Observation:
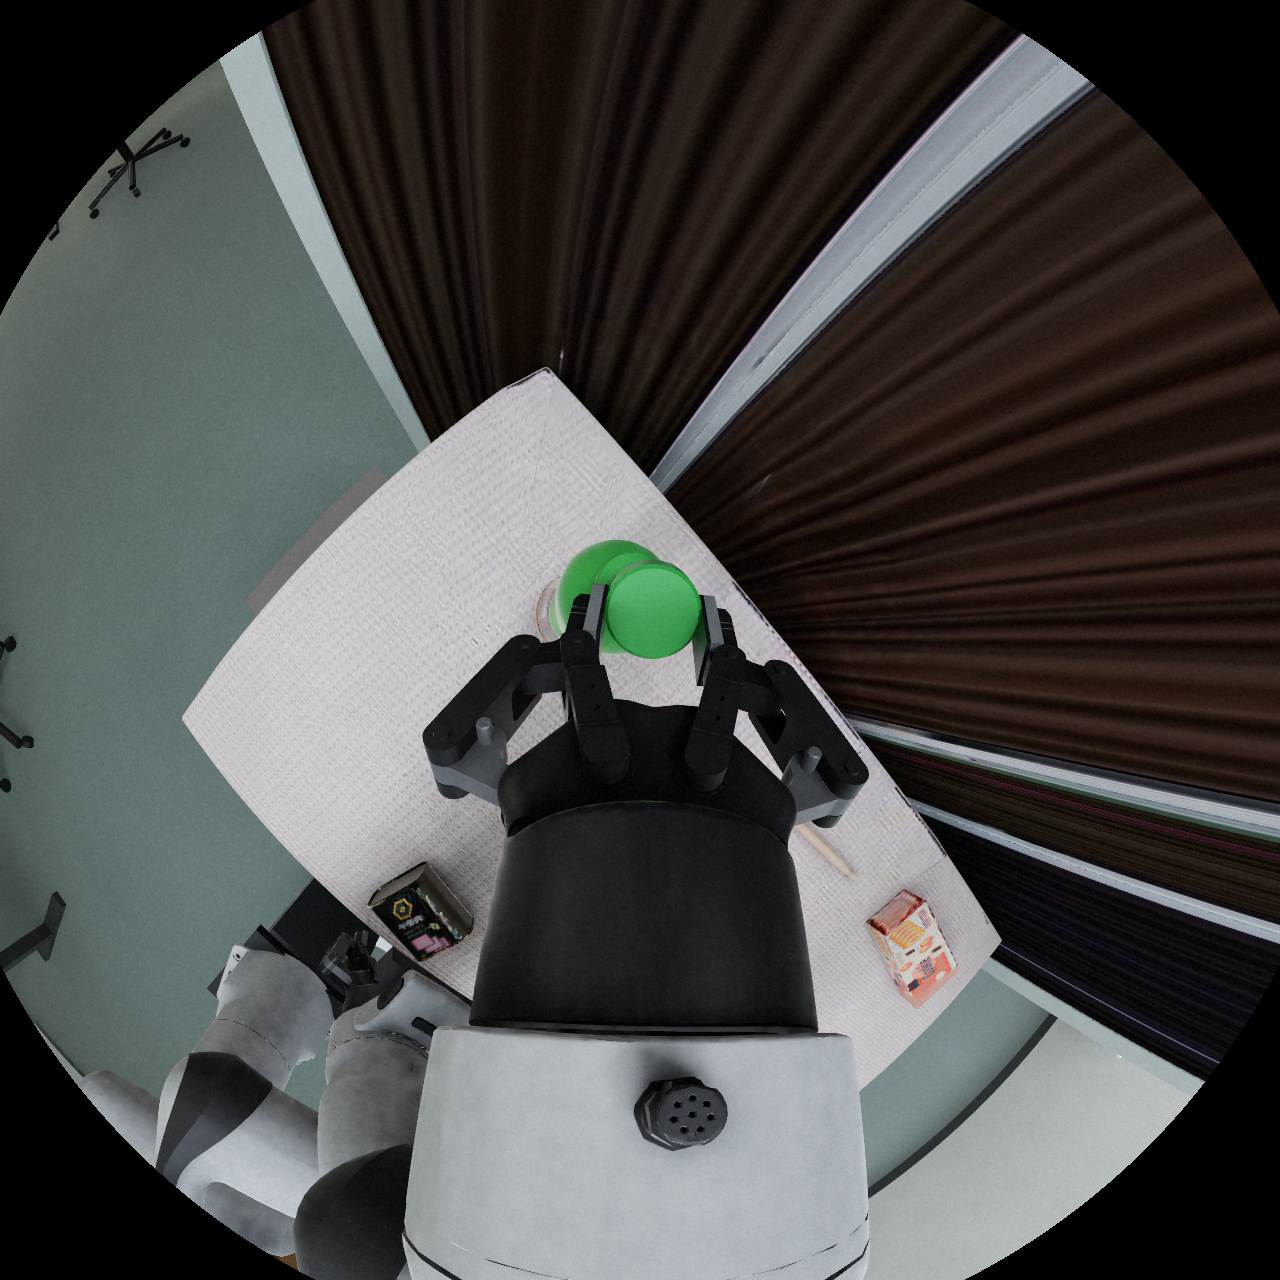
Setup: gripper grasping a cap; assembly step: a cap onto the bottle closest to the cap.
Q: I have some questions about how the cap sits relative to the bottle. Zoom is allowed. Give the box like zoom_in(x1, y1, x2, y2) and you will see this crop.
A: zoom_in(540, 500, 740, 700)
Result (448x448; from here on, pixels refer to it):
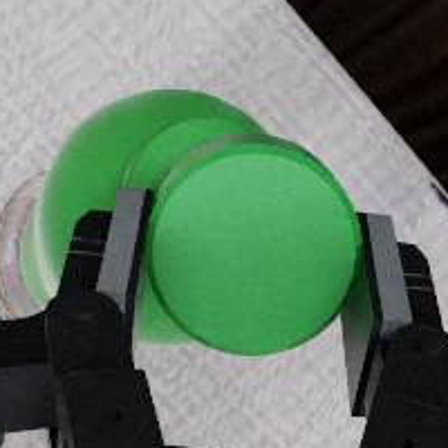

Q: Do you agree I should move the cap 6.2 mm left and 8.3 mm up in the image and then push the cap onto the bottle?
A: Not yet. Swing the cap's rear end 10.7 deg right and 15.7 deg up in the image, pivoting on its leading end. Then make that move, and slide it straight on.

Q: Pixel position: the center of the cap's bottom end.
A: (250, 234)

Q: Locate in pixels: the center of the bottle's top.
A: (209, 196)

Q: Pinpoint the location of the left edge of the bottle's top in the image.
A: (129, 195)

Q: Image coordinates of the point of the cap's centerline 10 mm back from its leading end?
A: (252, 245)

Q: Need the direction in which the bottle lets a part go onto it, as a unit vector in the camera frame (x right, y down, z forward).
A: [-0.21, -0.01, 0.98]

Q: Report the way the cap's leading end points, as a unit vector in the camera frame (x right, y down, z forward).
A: [-0.02, -0.28, 0.96]

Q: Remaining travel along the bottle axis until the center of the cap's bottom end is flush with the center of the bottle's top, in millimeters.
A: Hard to tell when looking along the axis: probably 0 to 19 mm. A look from the side would settle it.

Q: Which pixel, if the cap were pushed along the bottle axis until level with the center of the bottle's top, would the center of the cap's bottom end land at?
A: (239, 237)

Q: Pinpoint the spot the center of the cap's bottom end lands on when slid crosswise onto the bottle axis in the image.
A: (220, 191)
